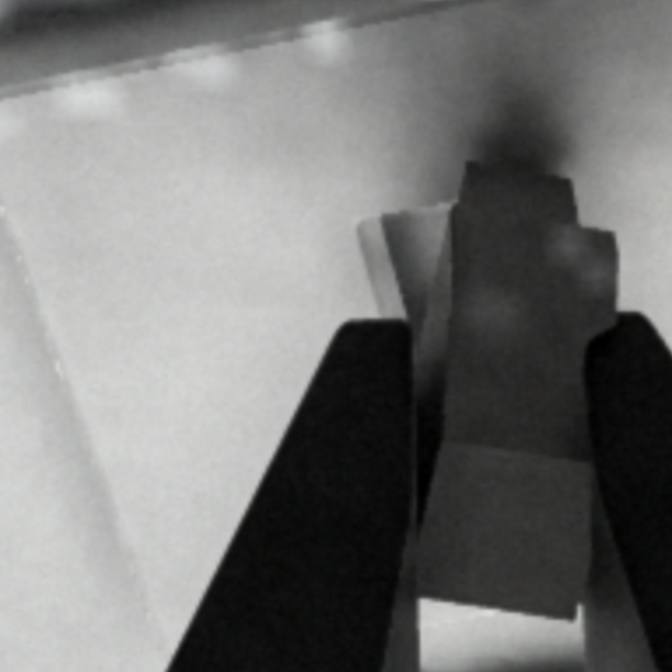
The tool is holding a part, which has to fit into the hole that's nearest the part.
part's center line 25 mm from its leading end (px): [509, 525]

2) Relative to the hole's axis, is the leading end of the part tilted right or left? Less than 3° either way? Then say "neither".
neither
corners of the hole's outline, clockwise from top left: [354, 222], [470, 199], [530, 437], [420, 458]
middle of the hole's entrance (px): [444, 332]

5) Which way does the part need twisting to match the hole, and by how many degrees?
Counterclockwise, 24.1°

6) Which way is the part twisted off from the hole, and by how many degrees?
Clockwise, 24.1°

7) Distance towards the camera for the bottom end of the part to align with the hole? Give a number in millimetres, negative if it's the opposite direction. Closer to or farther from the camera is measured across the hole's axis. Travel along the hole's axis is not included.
-5

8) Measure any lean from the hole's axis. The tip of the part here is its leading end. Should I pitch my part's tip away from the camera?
No.
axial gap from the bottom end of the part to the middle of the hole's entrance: 3 mm
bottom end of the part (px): [489, 299]
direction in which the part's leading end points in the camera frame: [-0.05, -0.30, 0.95]
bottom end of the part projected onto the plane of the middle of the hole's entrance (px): [487, 272]

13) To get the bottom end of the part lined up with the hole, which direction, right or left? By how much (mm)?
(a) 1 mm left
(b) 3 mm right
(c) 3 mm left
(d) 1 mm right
c
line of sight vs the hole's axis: 36.8°

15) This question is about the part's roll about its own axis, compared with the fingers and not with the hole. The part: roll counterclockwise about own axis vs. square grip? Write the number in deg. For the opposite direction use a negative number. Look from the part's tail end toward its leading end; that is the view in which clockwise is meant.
-12.7

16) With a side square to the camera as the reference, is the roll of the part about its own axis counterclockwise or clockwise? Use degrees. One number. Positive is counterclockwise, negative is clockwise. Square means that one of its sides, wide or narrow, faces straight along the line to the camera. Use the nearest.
-16.5
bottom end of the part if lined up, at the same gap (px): [445, 360]
